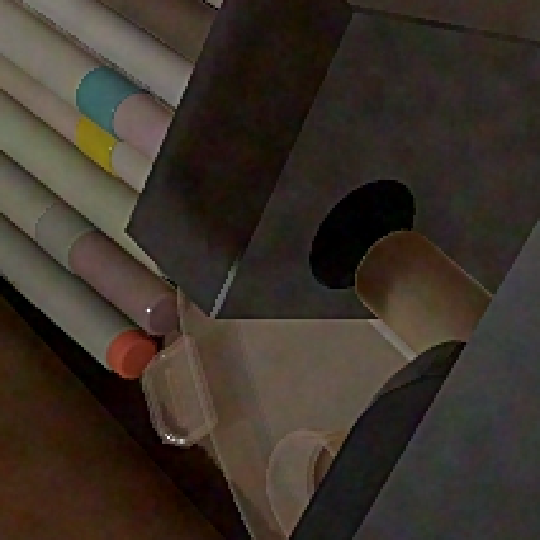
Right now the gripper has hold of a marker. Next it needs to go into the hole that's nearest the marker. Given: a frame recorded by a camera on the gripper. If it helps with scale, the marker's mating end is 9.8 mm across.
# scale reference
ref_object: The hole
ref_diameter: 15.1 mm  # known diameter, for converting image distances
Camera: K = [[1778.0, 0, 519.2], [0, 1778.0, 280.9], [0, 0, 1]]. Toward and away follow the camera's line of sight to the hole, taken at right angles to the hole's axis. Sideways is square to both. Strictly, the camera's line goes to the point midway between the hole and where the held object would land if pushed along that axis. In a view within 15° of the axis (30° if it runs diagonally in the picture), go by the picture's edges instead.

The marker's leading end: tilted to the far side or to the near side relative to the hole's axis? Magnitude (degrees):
far side, 2 degrees
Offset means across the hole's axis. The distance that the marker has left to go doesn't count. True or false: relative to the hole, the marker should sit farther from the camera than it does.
True
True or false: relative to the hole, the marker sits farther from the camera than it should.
False
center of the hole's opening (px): (363, 235)
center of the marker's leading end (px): (388, 264)
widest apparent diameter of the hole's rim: 130 px
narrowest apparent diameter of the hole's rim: 79 px
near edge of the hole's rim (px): (332, 207)
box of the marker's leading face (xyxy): [351, 226, 423, 302]
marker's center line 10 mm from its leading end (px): (444, 315)
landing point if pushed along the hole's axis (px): (320, 203)
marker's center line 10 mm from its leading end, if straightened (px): (445, 316)
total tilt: 2 degrees
